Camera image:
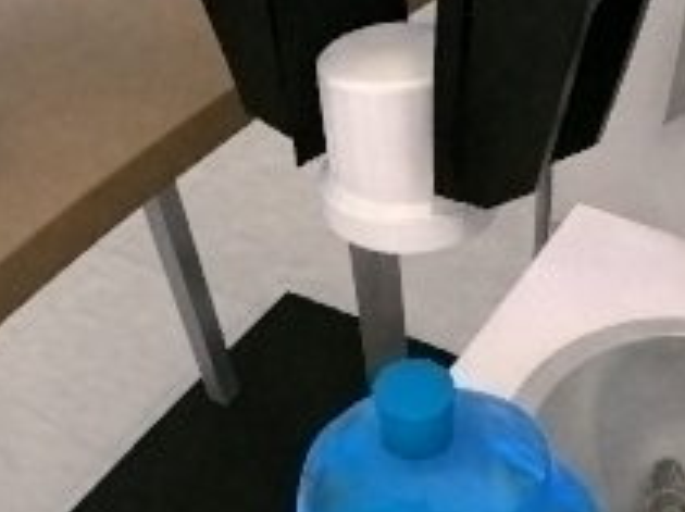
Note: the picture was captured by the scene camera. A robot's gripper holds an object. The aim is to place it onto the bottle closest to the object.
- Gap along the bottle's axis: 45.0 mm
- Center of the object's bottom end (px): [413, 199]
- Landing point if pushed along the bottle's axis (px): [426, 408]
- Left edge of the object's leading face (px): [323, 208]
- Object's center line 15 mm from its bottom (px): [402, 107]

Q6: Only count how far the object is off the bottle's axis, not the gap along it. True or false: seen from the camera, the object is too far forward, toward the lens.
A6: True

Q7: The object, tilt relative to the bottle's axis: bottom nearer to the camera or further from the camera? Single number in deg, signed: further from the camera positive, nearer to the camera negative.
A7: +2
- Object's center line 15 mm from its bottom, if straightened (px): [405, 106]

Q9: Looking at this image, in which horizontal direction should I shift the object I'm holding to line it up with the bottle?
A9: To the left.

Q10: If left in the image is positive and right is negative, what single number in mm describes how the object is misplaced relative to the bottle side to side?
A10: -2.1 mm
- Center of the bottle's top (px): [414, 387]
